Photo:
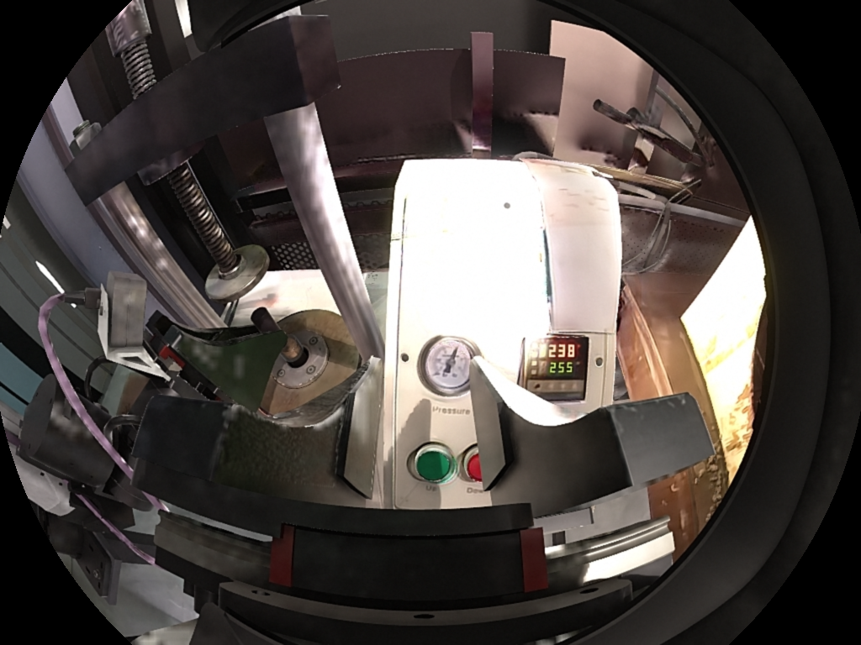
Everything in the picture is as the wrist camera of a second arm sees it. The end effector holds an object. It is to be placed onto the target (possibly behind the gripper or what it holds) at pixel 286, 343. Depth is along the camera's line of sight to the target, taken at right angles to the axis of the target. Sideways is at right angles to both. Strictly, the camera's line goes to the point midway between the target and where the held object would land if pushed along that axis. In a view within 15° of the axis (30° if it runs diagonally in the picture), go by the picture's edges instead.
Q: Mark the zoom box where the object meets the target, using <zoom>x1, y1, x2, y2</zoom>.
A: <zoom>230, 270, 330, 370</zoom>
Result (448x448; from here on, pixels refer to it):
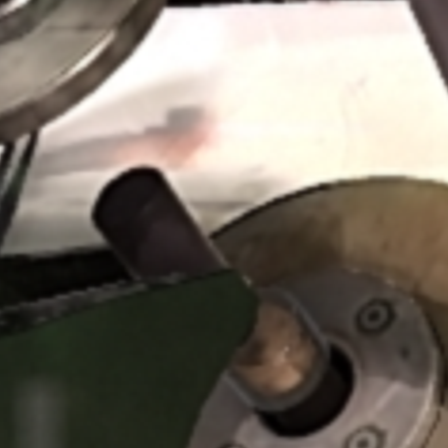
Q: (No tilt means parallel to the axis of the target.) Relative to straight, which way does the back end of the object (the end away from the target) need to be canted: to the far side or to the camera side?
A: Camera side
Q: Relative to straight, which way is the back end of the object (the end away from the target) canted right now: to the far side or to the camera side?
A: Far side
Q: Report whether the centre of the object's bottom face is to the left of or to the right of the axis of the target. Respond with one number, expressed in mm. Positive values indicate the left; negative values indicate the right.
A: 5
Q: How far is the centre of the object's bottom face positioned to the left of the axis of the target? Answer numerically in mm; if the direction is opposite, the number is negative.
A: 5
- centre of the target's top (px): (252, 329)
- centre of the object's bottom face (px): (225, 328)
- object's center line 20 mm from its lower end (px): (182, 272)
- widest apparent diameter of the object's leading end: 78 px
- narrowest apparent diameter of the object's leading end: 51 px
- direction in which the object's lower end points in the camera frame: [0.12, 0.64, 0.76]
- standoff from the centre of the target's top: 5 mm
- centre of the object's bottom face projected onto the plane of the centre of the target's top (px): (236, 341)
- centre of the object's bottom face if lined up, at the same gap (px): (242, 316)
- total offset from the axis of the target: 5 mm
